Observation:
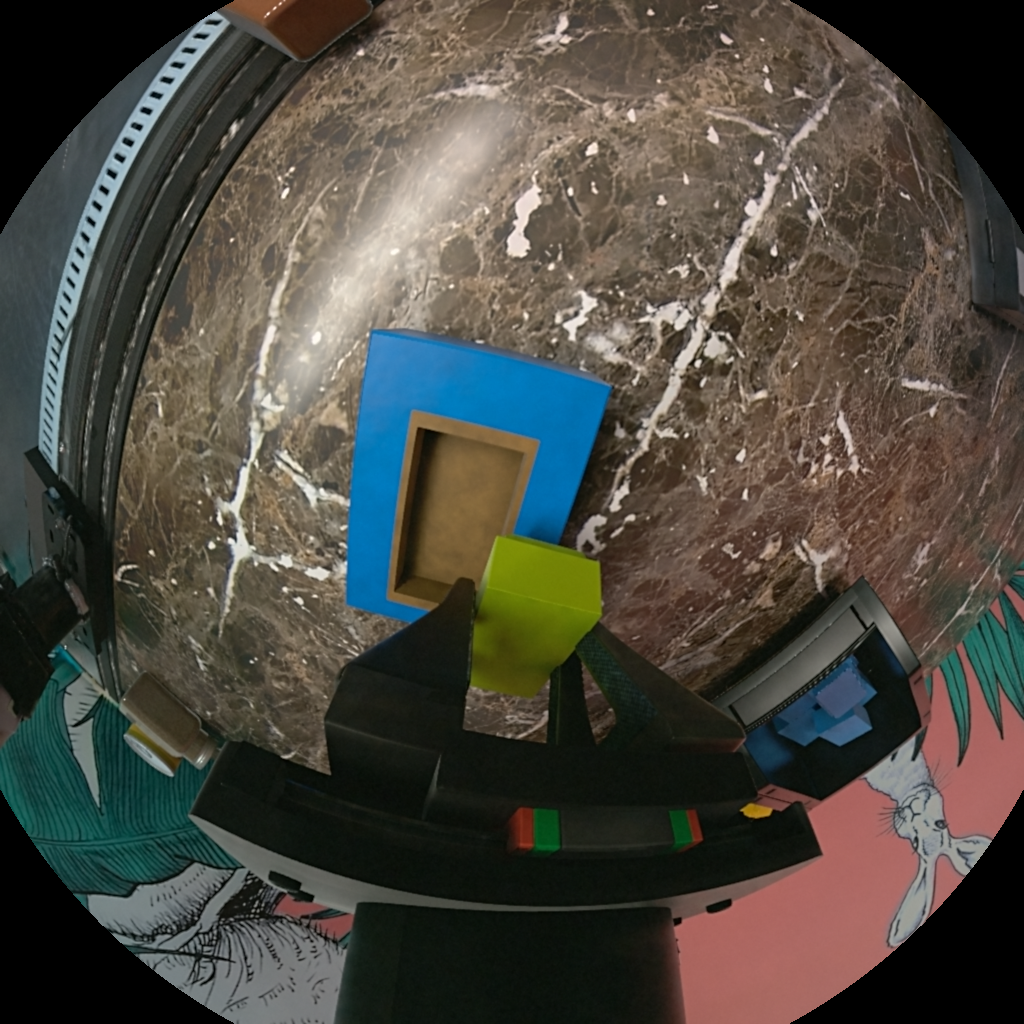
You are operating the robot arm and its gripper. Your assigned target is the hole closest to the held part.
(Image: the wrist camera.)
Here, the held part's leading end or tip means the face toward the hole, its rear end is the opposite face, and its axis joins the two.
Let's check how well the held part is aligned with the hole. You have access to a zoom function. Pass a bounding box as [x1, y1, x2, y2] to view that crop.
[310, 330, 730, 750]
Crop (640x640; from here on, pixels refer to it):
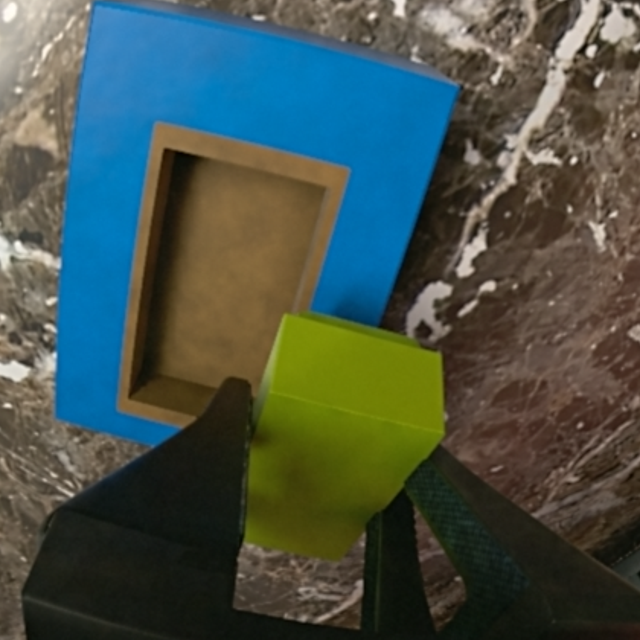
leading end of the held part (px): x=322, y=406
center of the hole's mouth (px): x=216, y=306
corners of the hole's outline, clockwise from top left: x=163, y=146, x=331, y=187, x=262, y=432, x=127, y=399
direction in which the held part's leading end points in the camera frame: [0.11, -0.65, 0.75]
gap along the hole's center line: 10.4 mm
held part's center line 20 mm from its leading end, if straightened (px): x=320, y=466
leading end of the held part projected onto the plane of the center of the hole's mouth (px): x=323, y=380
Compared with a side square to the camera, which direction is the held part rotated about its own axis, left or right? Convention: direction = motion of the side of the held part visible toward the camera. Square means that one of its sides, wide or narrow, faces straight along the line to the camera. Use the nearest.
right
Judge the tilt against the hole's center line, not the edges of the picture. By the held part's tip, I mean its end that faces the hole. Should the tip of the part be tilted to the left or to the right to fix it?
The tip should be tilted to the left.
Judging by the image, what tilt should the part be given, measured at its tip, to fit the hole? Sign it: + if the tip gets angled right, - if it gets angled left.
-2°
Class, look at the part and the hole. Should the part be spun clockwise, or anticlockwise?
anticlockwise
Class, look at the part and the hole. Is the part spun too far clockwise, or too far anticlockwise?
clockwise
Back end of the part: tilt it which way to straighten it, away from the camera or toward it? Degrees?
Toward the camera, 16°
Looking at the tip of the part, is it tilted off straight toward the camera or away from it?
Toward
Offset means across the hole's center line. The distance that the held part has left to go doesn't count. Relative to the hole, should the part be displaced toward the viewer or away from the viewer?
Toward the viewer
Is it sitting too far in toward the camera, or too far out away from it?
Too far out away from it
